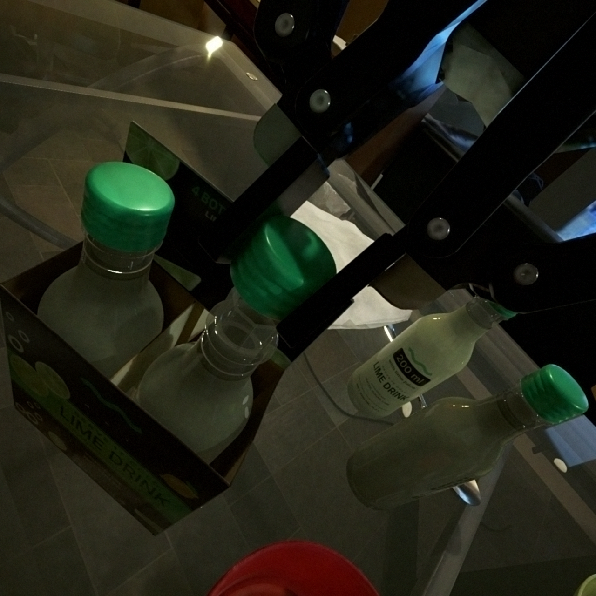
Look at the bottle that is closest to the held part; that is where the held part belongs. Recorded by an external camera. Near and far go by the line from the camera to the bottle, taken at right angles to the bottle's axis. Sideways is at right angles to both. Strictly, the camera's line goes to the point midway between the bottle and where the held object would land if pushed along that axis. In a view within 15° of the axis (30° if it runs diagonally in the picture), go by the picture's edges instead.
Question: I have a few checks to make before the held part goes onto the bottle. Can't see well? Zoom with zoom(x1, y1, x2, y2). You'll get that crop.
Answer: zoom(200, 230, 360, 390)
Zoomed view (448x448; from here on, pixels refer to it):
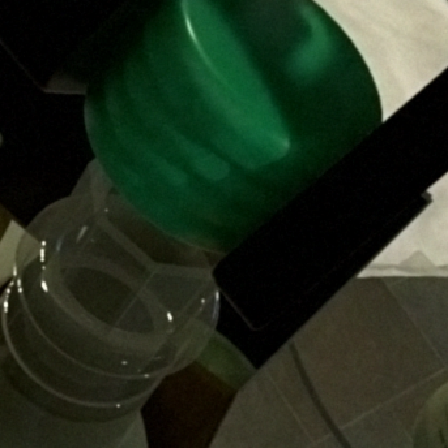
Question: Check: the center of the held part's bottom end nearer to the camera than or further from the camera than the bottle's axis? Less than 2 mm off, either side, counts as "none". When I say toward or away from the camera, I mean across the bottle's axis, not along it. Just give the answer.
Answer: none
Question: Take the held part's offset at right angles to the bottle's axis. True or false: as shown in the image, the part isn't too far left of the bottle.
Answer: False
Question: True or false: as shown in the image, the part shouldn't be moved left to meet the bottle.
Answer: True
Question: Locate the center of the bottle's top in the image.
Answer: (174, 204)
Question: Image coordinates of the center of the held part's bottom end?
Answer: (191, 153)
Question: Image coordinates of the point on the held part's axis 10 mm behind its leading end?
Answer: (245, 95)
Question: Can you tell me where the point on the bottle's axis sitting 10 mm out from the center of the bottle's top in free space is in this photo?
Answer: (213, 148)
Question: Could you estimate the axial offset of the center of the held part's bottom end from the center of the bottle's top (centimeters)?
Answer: 0.8
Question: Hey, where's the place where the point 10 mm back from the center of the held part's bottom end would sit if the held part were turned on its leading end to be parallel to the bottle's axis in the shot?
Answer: (234, 89)
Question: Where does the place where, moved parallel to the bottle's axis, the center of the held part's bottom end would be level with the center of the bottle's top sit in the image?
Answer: (160, 200)
